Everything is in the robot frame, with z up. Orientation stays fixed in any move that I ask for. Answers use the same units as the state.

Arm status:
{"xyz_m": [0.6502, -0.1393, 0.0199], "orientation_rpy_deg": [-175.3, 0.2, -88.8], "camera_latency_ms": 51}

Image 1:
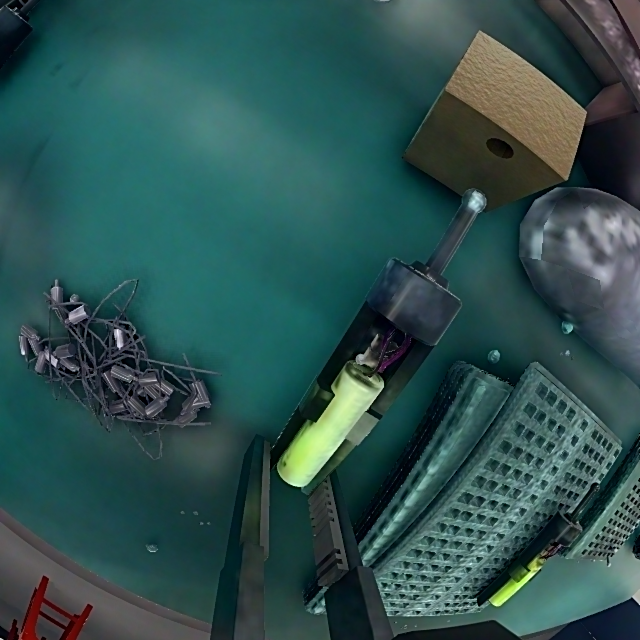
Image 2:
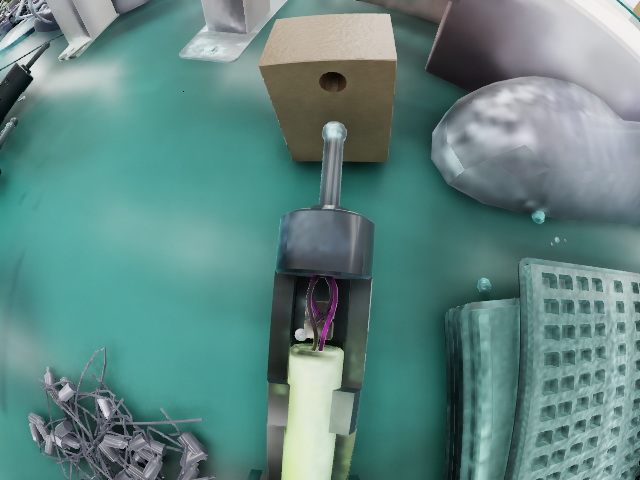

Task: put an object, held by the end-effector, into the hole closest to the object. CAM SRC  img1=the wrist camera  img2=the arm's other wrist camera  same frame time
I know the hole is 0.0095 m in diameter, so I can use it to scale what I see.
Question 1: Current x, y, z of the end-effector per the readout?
[0.6502, -0.1393, 0.0199]
